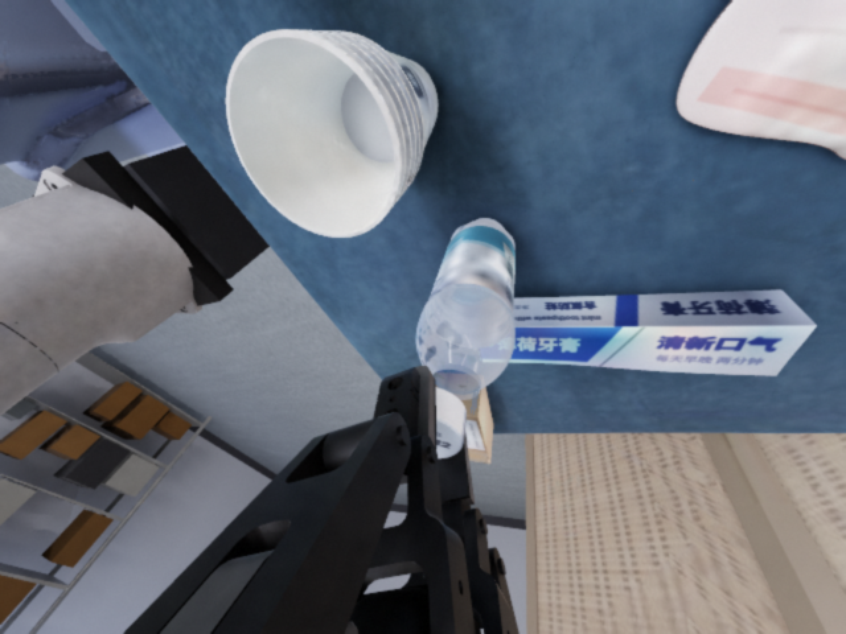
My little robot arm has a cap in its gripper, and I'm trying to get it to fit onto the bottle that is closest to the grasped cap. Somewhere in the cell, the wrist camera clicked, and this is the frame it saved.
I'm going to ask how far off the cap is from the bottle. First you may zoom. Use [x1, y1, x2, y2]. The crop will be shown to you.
[370, 330, 510, 470]
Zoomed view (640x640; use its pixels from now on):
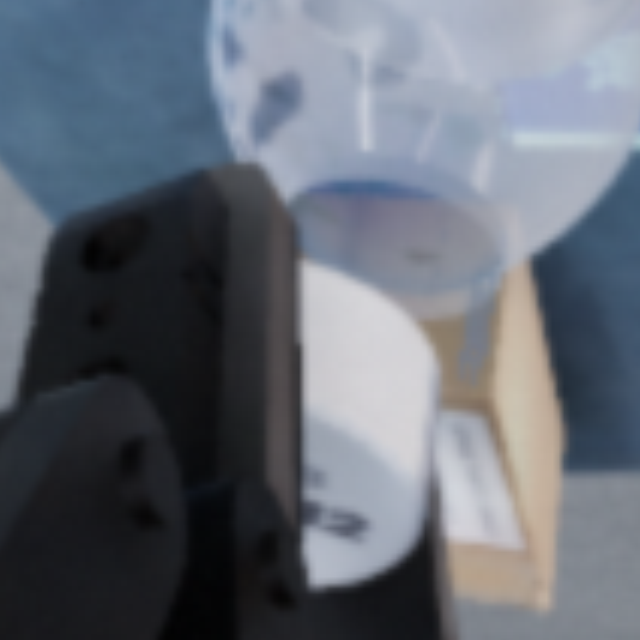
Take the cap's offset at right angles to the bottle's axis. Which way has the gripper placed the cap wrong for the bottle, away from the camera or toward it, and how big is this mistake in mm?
Toward the camera, 7.6 mm.
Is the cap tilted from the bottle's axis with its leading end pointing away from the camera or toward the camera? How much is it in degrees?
7.0 deg away
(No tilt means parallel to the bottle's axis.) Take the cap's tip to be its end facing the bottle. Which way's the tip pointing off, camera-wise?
Away from the camera.
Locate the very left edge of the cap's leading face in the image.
(140, 318)
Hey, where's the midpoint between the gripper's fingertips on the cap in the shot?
(257, 385)
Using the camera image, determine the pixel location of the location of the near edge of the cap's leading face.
(307, 254)
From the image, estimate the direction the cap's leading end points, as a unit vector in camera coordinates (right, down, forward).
[0.21, -0.57, 0.79]
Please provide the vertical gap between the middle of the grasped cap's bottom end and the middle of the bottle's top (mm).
7.3
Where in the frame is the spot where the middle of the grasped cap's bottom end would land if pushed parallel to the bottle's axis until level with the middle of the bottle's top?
(303, 291)
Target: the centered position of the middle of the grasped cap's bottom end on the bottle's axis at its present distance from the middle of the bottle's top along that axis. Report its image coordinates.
(355, 411)
